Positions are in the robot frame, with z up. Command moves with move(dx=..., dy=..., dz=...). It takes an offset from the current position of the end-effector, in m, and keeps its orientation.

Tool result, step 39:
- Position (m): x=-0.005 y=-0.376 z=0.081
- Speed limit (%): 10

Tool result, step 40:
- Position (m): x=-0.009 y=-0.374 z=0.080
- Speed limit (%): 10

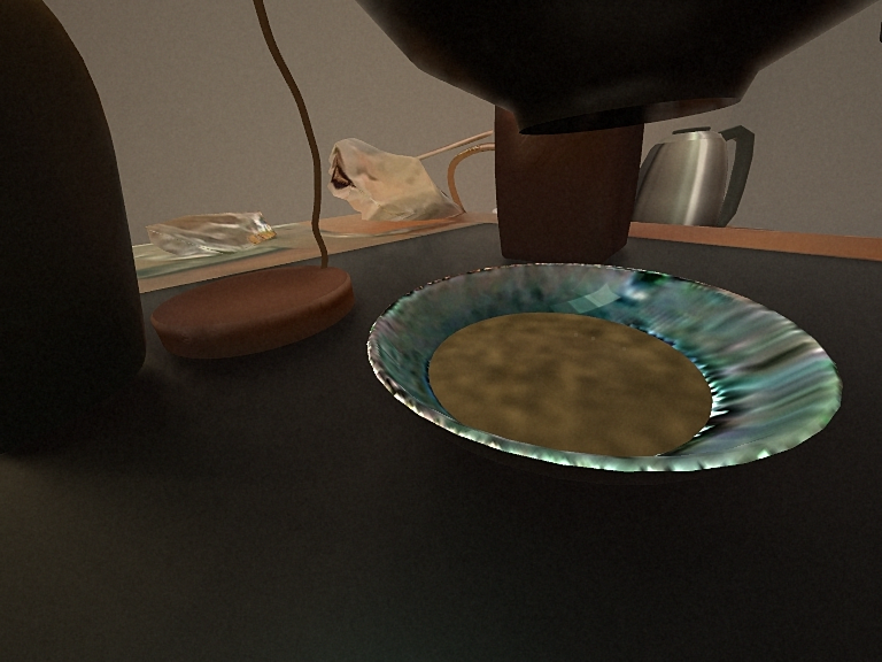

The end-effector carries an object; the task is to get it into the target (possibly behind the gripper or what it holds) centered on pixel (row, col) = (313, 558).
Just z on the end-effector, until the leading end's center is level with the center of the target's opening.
move(dx=0.000, dy=0.000, dz=-0.036)
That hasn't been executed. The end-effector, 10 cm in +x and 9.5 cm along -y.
move(dx=0.100, dy=-0.095, dz=0.000)
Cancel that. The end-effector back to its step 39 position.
move(dx=0.004, dy=-0.002, dz=0.001)
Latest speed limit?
10%
